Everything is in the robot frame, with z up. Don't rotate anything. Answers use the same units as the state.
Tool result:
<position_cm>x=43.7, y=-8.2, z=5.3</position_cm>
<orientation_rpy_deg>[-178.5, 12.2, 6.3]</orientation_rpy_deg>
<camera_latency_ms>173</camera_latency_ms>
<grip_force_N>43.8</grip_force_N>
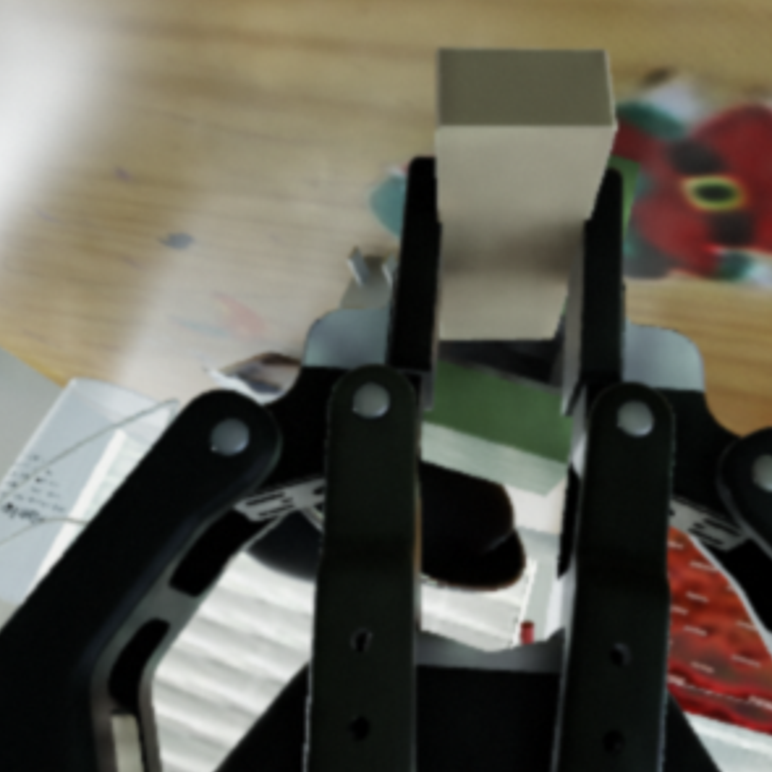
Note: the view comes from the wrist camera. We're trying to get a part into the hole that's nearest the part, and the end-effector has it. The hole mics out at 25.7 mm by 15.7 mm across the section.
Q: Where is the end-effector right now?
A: x=43.7, y=-8.2, z=5.3
